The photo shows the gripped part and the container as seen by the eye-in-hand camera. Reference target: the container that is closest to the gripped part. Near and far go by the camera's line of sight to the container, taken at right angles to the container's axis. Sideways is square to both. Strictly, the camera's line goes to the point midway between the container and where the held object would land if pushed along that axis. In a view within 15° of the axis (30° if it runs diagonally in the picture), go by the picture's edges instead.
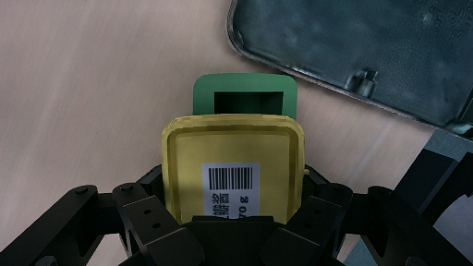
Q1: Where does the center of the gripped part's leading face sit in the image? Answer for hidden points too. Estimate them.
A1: (236, 193)
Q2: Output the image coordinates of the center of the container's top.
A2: (246, 138)
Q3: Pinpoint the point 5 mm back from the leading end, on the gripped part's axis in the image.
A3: (236, 198)
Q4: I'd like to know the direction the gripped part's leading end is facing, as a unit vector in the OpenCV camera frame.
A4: [-0.02, -0.28, 0.96]
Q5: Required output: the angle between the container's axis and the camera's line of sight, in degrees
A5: 22.2°
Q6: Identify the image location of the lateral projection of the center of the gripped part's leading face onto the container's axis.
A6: (260, 155)
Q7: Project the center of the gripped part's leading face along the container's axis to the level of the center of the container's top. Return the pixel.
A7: (227, 169)
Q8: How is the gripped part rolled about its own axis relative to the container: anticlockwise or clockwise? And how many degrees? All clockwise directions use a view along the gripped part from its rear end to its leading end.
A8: anticlockwise, 0.6°
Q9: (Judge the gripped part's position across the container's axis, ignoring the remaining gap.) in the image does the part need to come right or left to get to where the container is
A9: right
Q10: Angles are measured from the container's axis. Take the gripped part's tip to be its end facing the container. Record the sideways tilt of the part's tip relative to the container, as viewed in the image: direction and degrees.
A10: Right, 9.5°
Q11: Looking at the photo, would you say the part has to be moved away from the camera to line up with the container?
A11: No
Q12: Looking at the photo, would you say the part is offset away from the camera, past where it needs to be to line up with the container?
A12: Yes
